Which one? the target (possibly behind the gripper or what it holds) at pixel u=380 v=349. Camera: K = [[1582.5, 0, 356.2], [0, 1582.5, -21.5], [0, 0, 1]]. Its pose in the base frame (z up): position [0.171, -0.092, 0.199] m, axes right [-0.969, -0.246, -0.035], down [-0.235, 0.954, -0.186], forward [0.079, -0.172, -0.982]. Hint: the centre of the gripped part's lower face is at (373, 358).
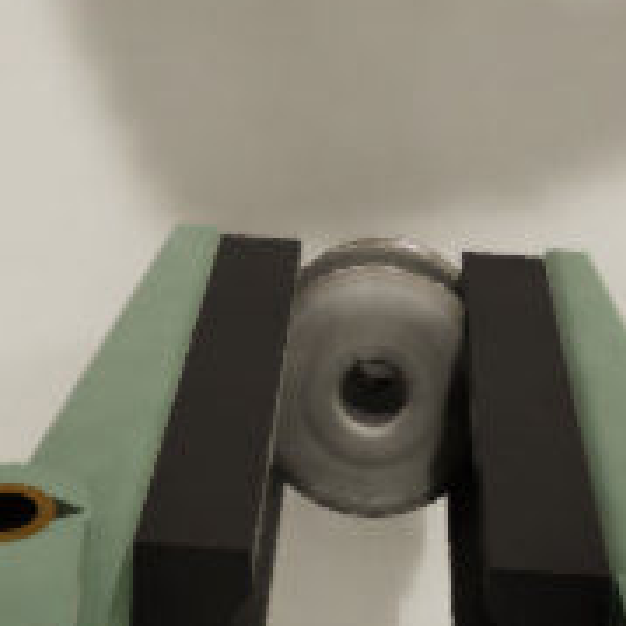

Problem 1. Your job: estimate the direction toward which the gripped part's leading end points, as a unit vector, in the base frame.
[0.07, -0.20, -0.98]
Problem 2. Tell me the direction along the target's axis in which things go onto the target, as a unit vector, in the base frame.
[0.00, 0.00, -1.00]
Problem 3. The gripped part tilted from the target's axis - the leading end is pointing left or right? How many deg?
1° left
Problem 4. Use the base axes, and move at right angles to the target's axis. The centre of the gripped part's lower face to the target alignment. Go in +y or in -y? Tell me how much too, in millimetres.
1 mm -y
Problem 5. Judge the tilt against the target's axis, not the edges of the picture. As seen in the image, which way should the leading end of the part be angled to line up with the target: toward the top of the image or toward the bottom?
bottom
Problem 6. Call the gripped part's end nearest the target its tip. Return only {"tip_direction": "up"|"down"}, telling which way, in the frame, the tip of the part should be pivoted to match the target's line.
{"tip_direction": "down"}
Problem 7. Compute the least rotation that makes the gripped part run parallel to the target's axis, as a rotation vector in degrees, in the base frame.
[11, 4, 0]
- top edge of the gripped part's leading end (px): (373, 242)
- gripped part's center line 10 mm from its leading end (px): (373, 388)
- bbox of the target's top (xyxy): [271, 236, 490, 464]
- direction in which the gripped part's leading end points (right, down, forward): [0.01, -0.02, 1.00]
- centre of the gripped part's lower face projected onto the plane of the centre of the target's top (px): (375, 354)
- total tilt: 12°
